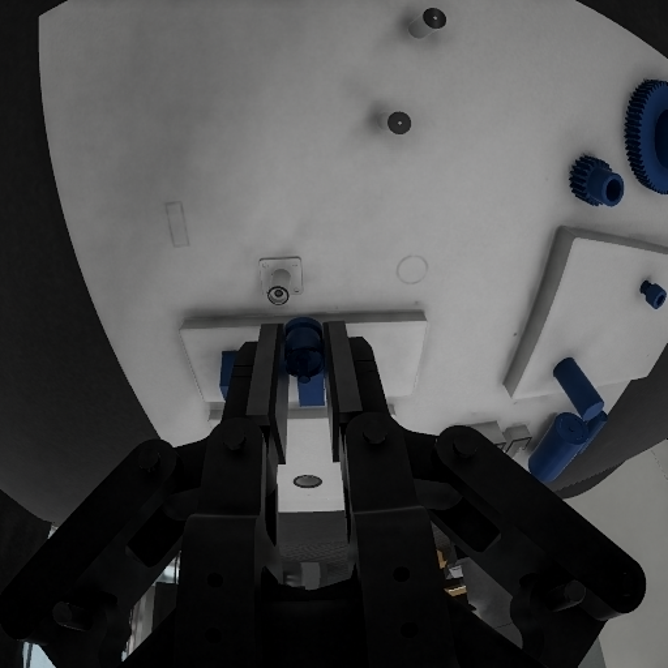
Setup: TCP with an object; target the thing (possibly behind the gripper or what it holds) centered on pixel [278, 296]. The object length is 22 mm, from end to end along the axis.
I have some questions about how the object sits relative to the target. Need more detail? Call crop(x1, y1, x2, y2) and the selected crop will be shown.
crop(200, 250, 340, 390)
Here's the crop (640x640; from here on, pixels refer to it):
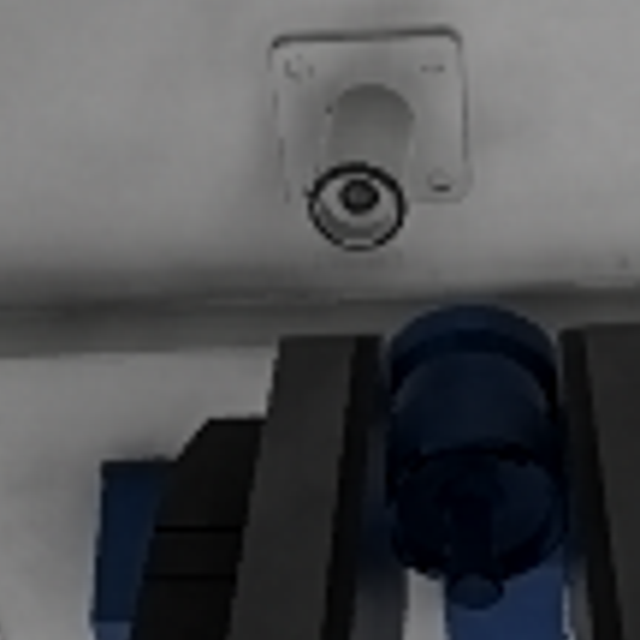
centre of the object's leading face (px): [471, 381]
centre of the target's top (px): [356, 209]
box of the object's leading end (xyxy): [375, 300, 567, 456]
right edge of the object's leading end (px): [567, 389]
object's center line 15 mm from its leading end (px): [471, 517]
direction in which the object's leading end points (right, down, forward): [-0.07, -0.60, 0.80]
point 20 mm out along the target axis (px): [335, 349]
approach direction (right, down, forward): [-0.06, -0.60, 0.80]
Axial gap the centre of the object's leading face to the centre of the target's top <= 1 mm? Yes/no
no
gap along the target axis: 21.4 mm
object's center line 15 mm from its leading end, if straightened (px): [468, 518]
